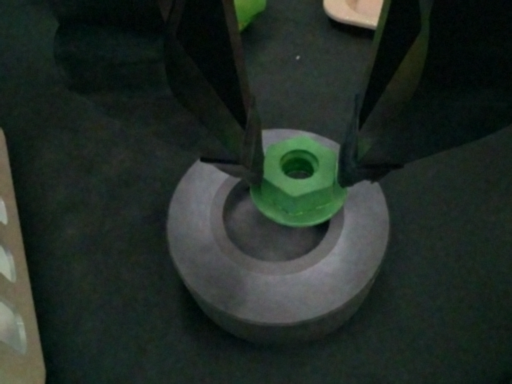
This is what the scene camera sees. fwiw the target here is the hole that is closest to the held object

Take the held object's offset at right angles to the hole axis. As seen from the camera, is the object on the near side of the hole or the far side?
far

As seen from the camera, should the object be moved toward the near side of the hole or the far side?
near

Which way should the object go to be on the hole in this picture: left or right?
left

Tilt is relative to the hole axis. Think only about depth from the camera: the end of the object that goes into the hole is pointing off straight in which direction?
Toward the camera
